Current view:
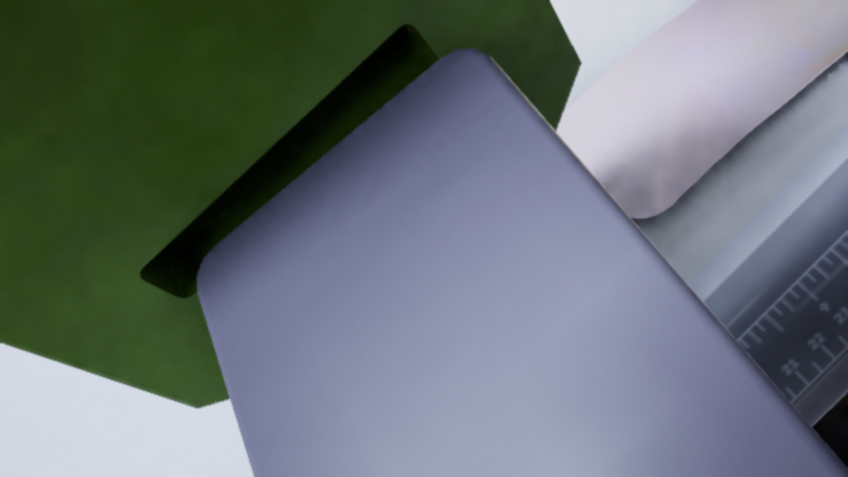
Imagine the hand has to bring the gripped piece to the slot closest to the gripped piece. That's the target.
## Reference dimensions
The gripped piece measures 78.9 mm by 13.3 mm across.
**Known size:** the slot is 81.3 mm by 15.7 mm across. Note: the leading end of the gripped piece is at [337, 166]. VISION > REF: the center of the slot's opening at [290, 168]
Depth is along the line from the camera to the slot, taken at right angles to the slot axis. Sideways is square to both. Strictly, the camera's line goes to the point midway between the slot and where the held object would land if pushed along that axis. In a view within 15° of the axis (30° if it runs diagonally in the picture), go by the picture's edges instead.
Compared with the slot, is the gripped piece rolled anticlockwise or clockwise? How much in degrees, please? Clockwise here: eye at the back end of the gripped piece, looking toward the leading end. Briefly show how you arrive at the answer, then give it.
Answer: Across its leading end, its midline runs from [216, 265] to [467, 59]
Matched to the slot, that would run from [215, 265] to [468, 60]
So it's rolled about 1° anticlockwise
So: Anticlockwise, 1 degree

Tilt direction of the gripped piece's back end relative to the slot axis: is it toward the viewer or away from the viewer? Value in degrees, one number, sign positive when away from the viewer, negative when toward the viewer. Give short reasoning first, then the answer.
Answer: If it were straight, the gripped piece would be seen about 42° from end-on
It's seen about 45° from end-on
Its back end leans 45 - 42 = 3° away from the viewer, so its leading end points toward the viewer
So: +3

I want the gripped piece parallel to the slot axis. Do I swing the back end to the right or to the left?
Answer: Right
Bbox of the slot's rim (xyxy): [134, 18, 443, 301]
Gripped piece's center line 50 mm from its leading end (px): [434, 345]
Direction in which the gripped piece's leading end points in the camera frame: [-0.41, -0.69, 0.60]

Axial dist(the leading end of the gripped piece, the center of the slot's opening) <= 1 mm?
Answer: No
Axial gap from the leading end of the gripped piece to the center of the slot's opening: 7.4 mm
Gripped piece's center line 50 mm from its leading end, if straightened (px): [451, 326]
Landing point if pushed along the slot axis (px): [324, 148]
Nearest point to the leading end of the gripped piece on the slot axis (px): [302, 188]
